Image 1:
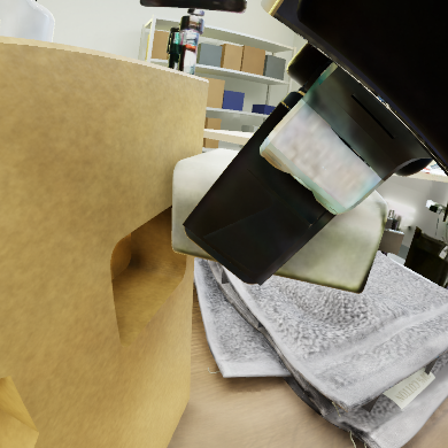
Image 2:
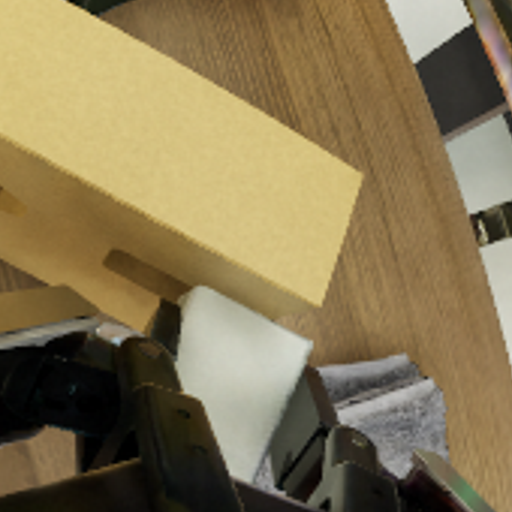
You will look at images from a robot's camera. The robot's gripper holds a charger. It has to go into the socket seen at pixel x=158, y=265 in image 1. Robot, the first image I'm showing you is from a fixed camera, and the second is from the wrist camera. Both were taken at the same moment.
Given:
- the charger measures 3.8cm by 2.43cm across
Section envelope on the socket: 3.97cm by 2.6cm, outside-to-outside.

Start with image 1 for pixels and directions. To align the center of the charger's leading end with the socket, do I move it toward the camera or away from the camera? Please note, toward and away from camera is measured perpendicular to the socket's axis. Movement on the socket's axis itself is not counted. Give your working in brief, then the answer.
Image 1: leading end at (194, 194), socket at (158, 265)
Image 2: leading end at (245, 316), socket at (164, 286)
Let g be the gap along the axis, d the offset away from image 1's camera, and s the offset downward in image 1
s ≈ -19.9 mm
In image 1 it looks 5.3 mm out along the axis: 0.92 g + 0.38 d + 0.05 s = 5.3
In image 2 it looks 24.6 mm across the axis (right is positive): 0.83 d - 0.56 s = 24.6
Solving: g = 0.1 mm, d = 16.2 mm
Answer: toward
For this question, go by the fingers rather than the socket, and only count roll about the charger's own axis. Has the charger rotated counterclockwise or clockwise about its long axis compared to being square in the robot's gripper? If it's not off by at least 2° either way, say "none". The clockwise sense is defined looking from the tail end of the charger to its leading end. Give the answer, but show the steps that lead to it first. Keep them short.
Across its leading end, its midline runs from (190, 233) to (198, 152)
Square in the fingers, that would run from (192, 231) to (196, 153)
So it's rolled about 7° clockwise
Answer: clockwise
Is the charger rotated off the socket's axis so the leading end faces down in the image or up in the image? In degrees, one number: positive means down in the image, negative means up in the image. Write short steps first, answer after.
Leading end at (194, 194)
50 mm back along its center line: (369, 230)
If it were straight, that would be at (370, 226)
The difference has a component of 4.1 px down in the image
At about 3.65 px/mm, that's 4.1 / 3.65 = 1.1 mm
Its tail end leans asin(1.1 / 50) = 1° that way, so its leading end points up in the image
Answer: -1
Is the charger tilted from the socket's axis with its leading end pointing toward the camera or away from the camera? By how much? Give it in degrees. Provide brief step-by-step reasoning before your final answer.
Leading end at (194, 194)
50 mm back along its center line: (369, 230)
If it were straight, that would be at (370, 226)
The difference has a component of 0.1 px away from the camera
At about 0.88 px/mm, that's 0.1 / 0.88 = 0.1 mm
Its tail end leans asin(0.1 / 50) = 0° that way
Answer: 0°
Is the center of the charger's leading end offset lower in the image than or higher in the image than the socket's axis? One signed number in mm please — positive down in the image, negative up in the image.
-19.9
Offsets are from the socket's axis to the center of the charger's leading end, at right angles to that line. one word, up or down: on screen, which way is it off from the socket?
up
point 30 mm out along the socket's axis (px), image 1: (283, 292)
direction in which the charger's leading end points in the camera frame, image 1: [-0.97, -0.21, 0.14]
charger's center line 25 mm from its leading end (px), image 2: (212, 395)
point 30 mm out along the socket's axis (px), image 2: (123, 378)
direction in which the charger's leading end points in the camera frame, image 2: [0.39, -0.84, 0.37]
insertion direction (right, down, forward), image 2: [0.38, -0.84, 0.39]
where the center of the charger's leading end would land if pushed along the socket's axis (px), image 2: (246, 315)
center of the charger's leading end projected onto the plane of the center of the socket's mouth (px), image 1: (193, 194)
